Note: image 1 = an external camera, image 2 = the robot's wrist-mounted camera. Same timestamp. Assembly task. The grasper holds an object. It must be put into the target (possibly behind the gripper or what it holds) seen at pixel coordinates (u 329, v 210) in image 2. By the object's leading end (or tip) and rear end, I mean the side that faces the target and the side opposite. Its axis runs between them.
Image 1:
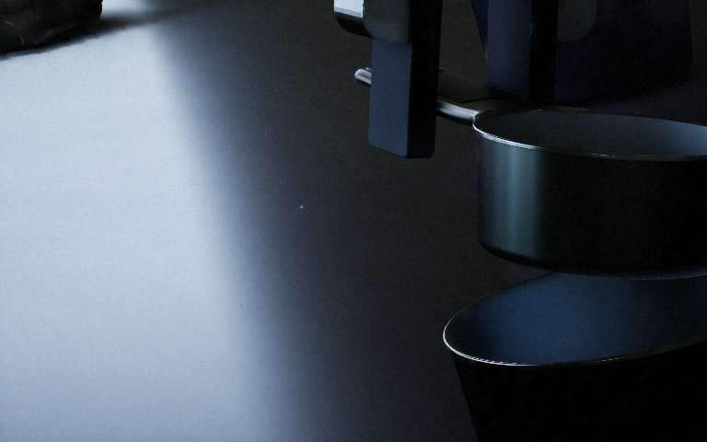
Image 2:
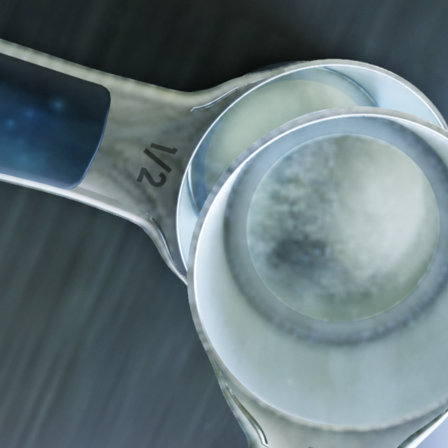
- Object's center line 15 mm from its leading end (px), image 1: (609, 183)
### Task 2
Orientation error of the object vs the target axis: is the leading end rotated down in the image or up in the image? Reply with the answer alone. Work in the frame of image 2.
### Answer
Down
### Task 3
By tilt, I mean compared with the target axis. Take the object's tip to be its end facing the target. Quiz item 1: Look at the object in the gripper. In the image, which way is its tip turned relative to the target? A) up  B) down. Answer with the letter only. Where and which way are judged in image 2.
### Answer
B
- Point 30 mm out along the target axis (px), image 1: (587, 168)
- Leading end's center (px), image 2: (343, 228)
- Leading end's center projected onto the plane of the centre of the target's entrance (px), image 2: (328, 208)
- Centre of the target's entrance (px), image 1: (611, 304)
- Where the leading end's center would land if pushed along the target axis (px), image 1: (613, 304)
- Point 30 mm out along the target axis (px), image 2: (376, 270)
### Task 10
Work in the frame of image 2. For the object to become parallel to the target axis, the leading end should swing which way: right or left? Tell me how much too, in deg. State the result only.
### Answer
13° left
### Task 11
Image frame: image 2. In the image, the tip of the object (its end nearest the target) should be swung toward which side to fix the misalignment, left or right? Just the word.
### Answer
left
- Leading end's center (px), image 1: (604, 253)
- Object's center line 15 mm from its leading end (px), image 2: (352, 253)
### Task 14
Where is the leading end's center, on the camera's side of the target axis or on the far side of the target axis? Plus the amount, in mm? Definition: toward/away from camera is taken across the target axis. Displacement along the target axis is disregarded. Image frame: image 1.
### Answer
0.3 mm to the camera's side
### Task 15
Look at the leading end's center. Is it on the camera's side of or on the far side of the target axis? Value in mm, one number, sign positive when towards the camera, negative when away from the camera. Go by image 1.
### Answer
0.3
